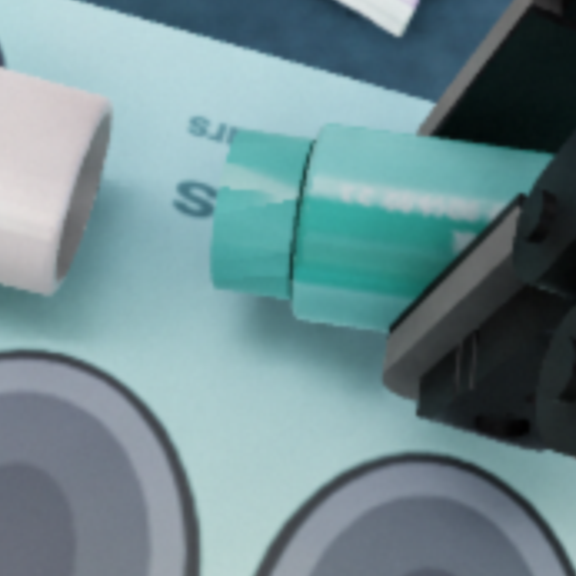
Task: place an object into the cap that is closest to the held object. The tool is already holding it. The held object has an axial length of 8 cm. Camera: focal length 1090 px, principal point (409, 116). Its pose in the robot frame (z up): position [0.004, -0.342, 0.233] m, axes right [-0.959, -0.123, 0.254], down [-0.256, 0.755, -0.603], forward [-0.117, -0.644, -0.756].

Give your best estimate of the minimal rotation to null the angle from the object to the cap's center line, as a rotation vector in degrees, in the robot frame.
[0, -12, 0]
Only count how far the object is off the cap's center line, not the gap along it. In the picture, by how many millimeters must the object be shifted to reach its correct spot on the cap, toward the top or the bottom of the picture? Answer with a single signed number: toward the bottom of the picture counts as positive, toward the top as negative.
+3.3 mm
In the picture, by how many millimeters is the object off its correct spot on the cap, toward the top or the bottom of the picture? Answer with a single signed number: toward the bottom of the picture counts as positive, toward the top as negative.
-3.3 mm
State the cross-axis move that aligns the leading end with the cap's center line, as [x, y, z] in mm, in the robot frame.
[0.0, 2.7, -1.9]
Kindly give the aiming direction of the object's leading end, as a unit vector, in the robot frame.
[0.98, 0.01, -0.18]
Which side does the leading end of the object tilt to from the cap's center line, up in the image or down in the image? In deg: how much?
7° down
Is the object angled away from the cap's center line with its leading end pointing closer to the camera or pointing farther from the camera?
Farther
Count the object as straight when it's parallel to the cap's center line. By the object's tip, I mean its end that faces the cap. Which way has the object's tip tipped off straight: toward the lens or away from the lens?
Away from the lens, by 10°.
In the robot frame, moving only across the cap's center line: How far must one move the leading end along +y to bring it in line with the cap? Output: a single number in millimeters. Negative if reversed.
2.7
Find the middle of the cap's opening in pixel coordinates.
(84, 196)
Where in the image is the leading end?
(229, 208)
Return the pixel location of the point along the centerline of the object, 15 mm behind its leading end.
(344, 224)
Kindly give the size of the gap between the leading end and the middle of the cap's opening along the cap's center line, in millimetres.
18.0
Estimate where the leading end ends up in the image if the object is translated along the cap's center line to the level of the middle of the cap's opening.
(91, 171)
